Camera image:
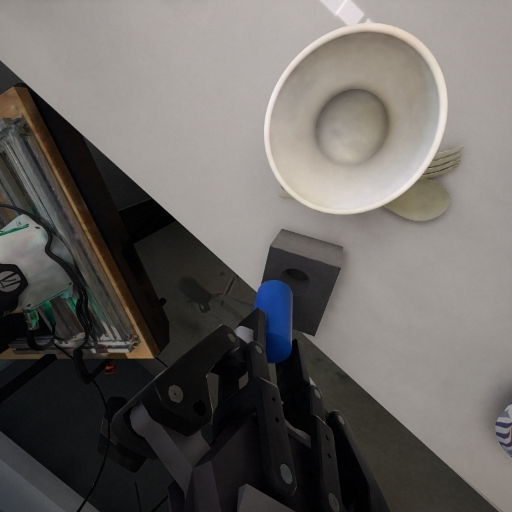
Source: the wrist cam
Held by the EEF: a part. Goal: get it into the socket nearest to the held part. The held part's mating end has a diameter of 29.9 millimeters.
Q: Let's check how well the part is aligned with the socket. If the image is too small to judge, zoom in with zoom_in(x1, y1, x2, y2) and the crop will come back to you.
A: zoom_in(190, 240, 340, 390)
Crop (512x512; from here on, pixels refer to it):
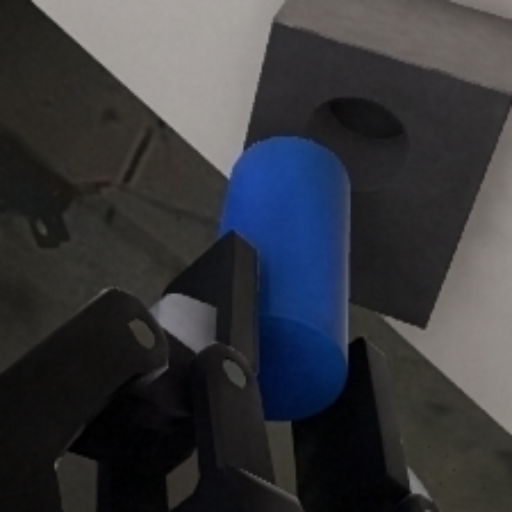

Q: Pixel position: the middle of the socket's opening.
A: (355, 145)

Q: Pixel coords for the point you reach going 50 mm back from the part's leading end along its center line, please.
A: (275, 335)

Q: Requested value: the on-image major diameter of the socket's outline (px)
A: 111 px

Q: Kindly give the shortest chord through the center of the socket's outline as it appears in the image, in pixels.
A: 92 px

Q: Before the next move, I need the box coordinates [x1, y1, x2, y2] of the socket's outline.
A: [302, 96, 410, 191]

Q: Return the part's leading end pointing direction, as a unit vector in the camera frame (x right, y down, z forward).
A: [0.12, -0.49, 0.87]

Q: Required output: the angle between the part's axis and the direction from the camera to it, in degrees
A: 37°

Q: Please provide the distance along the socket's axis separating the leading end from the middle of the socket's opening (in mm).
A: 34.8 mm

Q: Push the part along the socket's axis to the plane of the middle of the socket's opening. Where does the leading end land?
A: (320, 119)

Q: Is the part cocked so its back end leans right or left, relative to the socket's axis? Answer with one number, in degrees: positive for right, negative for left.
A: 12

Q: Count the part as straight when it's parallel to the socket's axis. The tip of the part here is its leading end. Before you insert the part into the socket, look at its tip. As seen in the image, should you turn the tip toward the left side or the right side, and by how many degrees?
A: The right side, 12 degrees

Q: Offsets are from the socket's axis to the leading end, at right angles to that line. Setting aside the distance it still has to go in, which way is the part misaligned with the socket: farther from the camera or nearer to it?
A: Nearer

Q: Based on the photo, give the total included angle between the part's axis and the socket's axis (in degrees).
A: 12°
